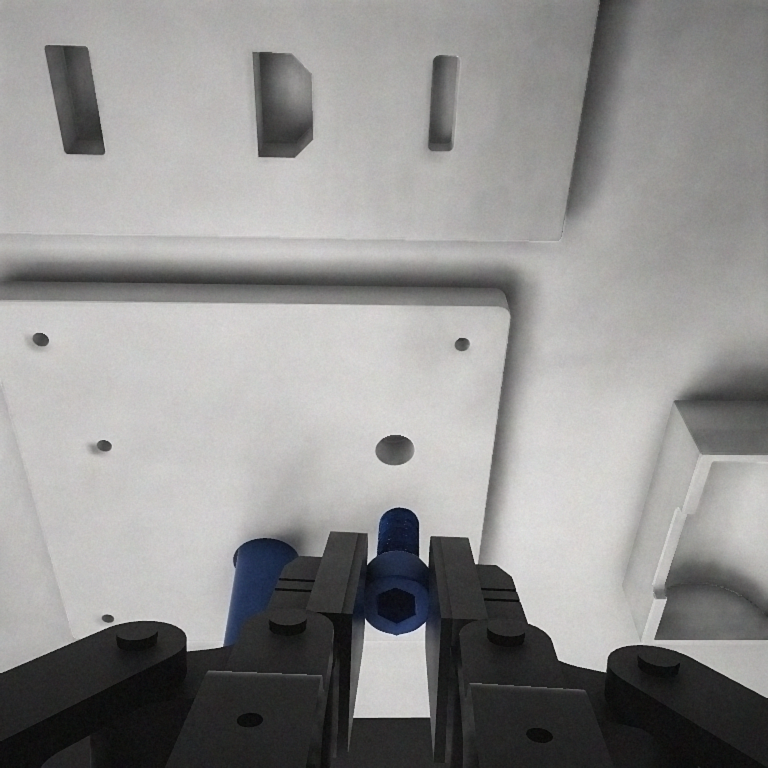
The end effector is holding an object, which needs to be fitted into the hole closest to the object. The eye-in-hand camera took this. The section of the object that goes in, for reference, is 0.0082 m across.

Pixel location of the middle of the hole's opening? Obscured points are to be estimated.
(395, 450)
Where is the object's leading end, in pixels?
(399, 523)
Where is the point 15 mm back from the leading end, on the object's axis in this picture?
(397, 563)
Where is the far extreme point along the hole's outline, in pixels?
(395, 465)
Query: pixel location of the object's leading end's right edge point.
(419, 522)
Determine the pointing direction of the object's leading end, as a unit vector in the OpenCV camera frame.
[0.04, -0.36, 0.93]
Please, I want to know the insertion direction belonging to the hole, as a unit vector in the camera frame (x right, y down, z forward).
[-0.02, -0.58, 0.82]
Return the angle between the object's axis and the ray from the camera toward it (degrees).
31 deg
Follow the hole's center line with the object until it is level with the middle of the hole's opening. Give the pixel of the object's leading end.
(394, 442)
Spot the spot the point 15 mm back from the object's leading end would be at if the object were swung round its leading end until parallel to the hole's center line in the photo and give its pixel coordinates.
(402, 578)
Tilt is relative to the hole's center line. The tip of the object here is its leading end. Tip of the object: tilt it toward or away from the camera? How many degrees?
Toward, 14°
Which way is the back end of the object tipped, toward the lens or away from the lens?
Toward the lens
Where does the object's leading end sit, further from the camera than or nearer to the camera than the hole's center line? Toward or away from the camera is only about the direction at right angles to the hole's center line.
nearer
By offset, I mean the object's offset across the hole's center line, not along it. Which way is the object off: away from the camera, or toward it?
toward
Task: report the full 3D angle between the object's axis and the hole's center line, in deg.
14 deg
